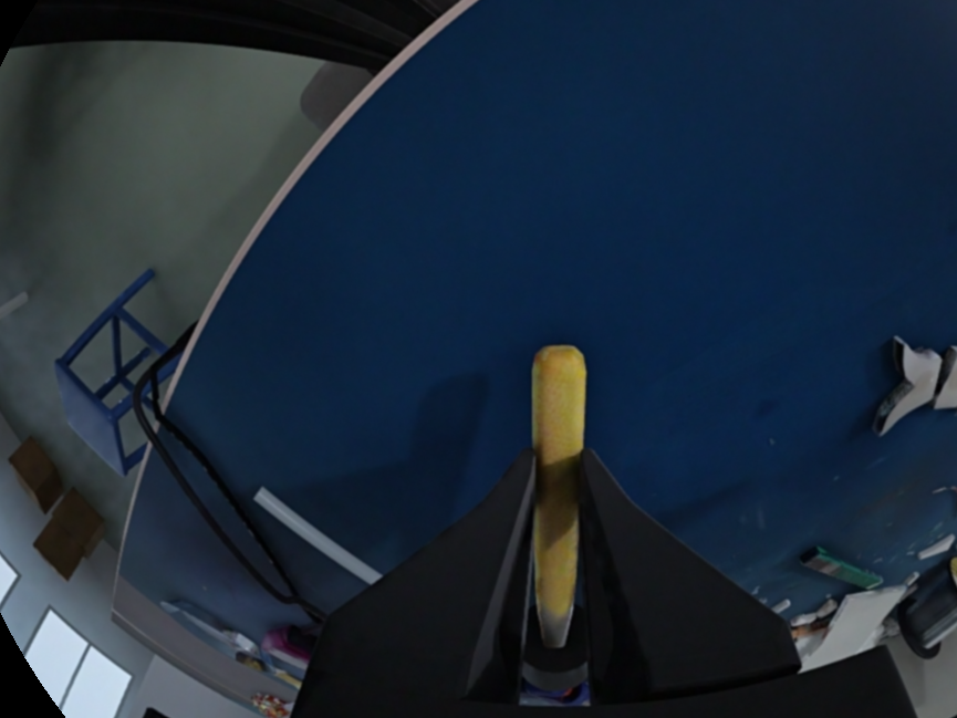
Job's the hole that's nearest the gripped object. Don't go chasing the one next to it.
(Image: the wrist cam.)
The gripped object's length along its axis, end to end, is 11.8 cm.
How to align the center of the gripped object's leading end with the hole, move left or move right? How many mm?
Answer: right, 1 mm

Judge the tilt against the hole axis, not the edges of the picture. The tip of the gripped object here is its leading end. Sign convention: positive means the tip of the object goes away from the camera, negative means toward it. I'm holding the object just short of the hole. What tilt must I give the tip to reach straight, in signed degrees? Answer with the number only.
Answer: 13

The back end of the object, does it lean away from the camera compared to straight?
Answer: Yes

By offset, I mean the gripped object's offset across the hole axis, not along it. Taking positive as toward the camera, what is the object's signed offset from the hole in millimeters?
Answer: +5 mm

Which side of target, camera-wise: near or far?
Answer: Near.
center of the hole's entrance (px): [555, 634]
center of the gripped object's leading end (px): [554, 643]
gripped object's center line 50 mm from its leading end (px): [555, 557]
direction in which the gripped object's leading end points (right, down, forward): [-0.01, 0.96, 0.27]
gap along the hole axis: 2 mm
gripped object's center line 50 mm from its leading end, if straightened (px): [554, 585]
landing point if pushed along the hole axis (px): [554, 645]
